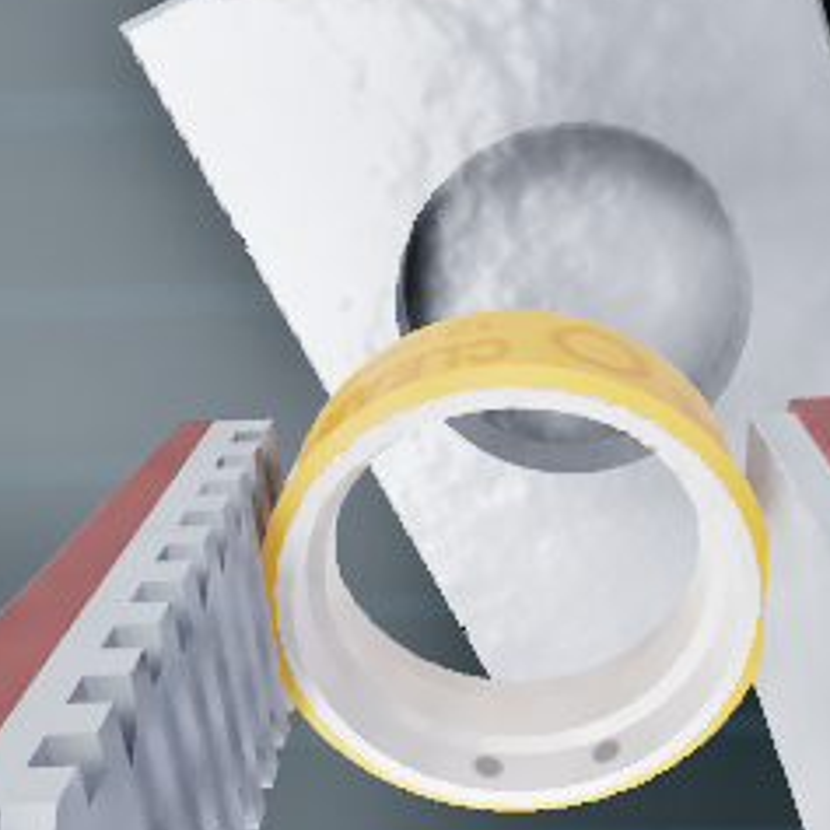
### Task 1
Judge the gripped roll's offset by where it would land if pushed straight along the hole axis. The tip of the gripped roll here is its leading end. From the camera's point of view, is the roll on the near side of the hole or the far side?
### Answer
The far side.
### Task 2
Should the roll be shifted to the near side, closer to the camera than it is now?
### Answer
Yes
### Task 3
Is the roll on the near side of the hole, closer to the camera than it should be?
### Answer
No
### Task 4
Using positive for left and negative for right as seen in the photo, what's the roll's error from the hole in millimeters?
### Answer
+6.2 mm
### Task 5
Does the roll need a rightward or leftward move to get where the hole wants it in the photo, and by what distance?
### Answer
Rightward, 6.2 mm
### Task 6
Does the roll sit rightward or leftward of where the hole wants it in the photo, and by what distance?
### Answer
Leftward, 6.2 mm
